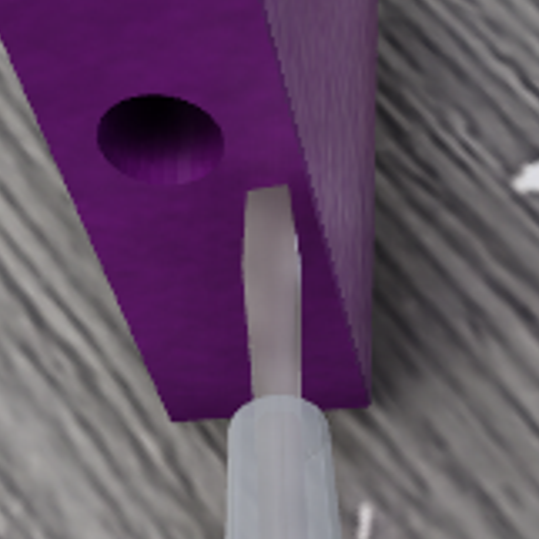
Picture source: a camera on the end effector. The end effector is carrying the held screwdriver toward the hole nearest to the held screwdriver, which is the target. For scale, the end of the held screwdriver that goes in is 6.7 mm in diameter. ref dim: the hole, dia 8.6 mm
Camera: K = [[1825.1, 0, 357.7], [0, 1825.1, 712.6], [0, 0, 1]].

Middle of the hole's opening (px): [160, 141]
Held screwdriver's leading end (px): [267, 190]
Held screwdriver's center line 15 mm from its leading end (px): [274, 338]
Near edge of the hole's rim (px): [161, 94]
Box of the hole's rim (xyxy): [96, 95, 224, 184]
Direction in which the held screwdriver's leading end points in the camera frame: [-0.06, -0.80, 0.60]
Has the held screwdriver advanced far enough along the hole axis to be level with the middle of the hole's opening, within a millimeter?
Yes
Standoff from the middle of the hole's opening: 1 mm
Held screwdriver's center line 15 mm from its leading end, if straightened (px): [259, 370]
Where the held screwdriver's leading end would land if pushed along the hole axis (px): [268, 180]
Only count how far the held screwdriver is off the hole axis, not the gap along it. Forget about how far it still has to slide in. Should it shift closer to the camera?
Yes
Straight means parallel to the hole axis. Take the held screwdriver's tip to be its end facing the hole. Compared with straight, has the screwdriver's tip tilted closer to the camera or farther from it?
Farther from the camera.
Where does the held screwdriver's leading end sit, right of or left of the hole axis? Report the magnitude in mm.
7 mm right
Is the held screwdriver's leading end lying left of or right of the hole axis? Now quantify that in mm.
7 mm right
